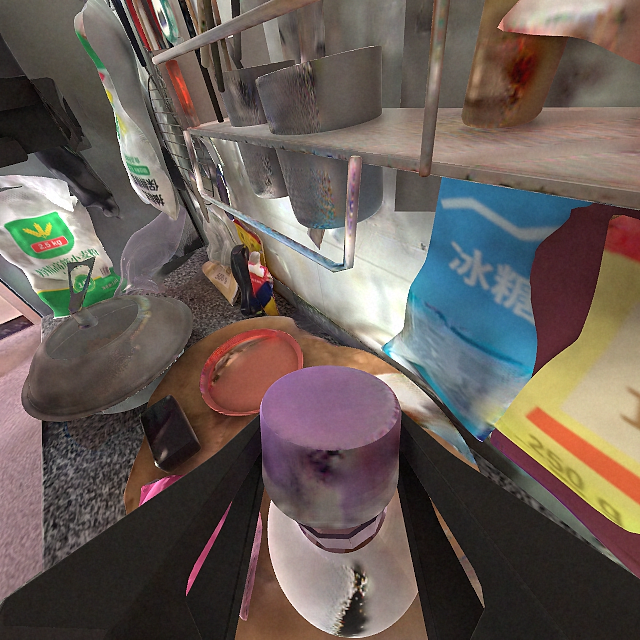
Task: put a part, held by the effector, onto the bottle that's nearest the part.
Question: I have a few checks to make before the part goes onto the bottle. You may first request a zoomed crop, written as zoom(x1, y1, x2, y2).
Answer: zoom(220, 320, 500, 600)
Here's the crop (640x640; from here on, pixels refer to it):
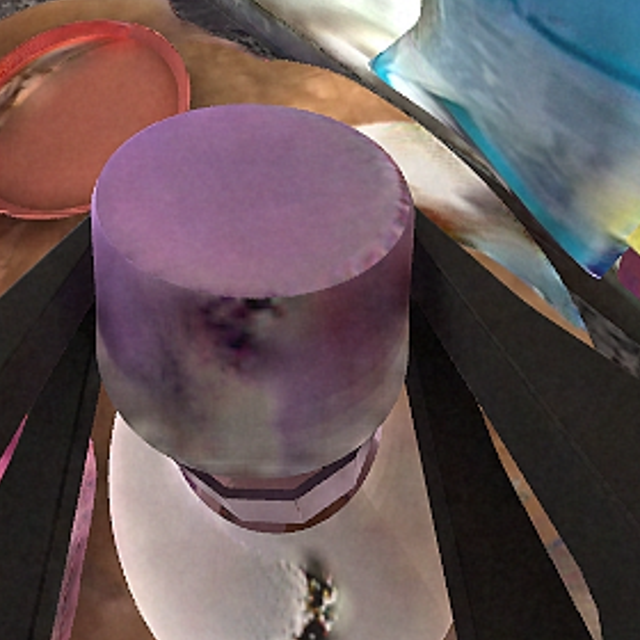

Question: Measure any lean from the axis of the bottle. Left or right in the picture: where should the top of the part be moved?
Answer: Left

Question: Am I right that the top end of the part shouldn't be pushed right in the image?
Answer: Yes

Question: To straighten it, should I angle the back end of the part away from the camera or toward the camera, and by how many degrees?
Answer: Toward the camera, 22.4 degrees

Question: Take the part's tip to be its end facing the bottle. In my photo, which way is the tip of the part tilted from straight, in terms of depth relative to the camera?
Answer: Toward the camera

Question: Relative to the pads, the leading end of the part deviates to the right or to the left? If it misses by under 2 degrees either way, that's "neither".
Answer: neither
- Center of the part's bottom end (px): (250, 322)
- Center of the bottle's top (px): (260, 352)
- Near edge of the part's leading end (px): (313, 473)
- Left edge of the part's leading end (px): (96, 349)
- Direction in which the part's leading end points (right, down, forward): [0.01, 0.94, 0.33]
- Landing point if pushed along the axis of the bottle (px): (259, 352)
